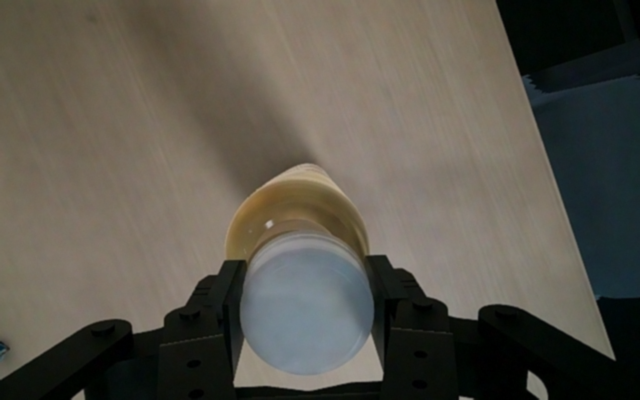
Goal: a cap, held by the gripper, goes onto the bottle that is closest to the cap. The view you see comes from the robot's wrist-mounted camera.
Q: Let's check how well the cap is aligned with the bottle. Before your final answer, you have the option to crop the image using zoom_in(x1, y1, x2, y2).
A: zoom_in(220, 170, 430, 380)
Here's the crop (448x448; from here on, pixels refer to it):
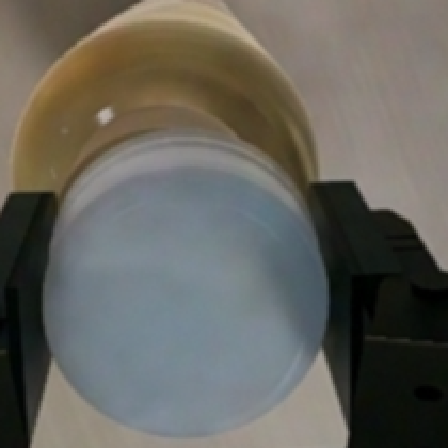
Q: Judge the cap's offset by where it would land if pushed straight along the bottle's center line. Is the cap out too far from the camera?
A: Yes
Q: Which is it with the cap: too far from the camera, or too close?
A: Too far from the camera, 1.6 mm.
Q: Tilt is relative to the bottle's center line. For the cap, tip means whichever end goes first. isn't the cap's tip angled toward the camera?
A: yes
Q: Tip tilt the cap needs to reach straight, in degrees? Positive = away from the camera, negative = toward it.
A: +4.5°
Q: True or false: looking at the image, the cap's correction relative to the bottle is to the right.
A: False
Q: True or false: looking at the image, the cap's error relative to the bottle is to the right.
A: True
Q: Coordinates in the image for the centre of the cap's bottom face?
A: (184, 255)
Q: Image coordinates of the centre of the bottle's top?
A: (161, 237)
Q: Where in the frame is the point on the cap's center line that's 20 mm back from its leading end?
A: (186, 311)
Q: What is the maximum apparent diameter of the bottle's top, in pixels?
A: 222 px
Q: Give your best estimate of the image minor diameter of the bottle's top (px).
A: 214 px
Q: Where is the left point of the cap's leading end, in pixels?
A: (50, 252)
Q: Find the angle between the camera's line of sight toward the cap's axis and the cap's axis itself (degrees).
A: 22.1°
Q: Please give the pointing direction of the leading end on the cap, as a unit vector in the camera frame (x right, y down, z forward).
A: [-0.05, -0.19, 0.98]
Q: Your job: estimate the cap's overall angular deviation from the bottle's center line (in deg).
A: 4.6°
